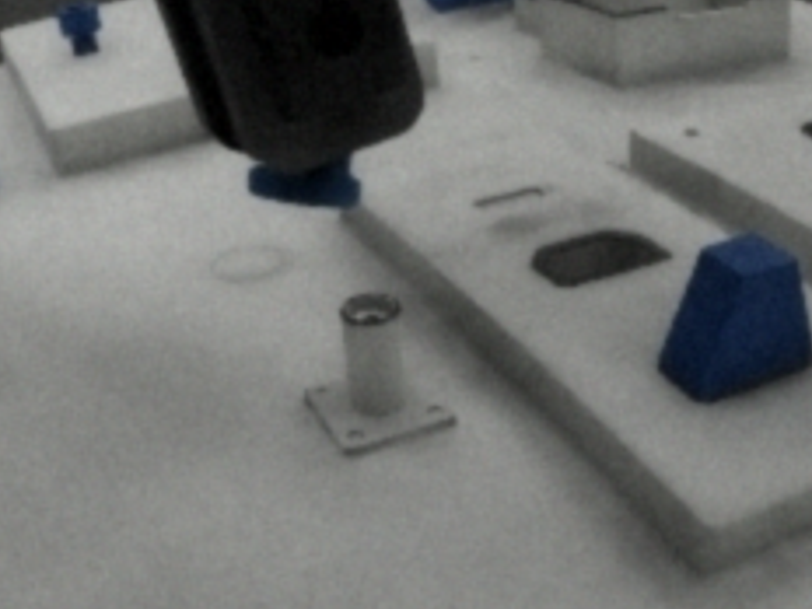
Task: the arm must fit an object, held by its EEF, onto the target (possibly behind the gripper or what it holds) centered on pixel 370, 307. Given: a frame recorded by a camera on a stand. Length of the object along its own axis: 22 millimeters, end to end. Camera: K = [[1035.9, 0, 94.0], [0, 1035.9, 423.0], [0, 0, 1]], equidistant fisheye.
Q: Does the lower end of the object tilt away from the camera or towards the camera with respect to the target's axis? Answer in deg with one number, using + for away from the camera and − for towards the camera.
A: -15.7
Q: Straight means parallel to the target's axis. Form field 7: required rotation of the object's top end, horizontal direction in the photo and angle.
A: Left, 14.1°
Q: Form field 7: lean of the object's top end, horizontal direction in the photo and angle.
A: Right, 14.1°
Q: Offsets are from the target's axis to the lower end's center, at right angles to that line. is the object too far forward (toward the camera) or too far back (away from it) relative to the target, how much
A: too far forward, 2 mm
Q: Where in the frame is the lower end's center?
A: [303, 199]
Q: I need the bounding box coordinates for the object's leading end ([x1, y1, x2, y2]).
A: [246, 189, 359, 209]
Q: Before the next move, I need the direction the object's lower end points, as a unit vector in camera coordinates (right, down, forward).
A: [-0.07, 0.93, 0.35]
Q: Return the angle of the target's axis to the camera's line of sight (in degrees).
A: 61.1 deg
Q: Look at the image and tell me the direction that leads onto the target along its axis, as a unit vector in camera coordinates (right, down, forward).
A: [0.22, 0.81, 0.54]
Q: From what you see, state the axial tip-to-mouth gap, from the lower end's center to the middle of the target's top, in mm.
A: 18 mm
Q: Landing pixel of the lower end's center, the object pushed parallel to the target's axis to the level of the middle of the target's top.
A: [319, 320]
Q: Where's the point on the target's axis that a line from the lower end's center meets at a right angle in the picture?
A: [357, 185]
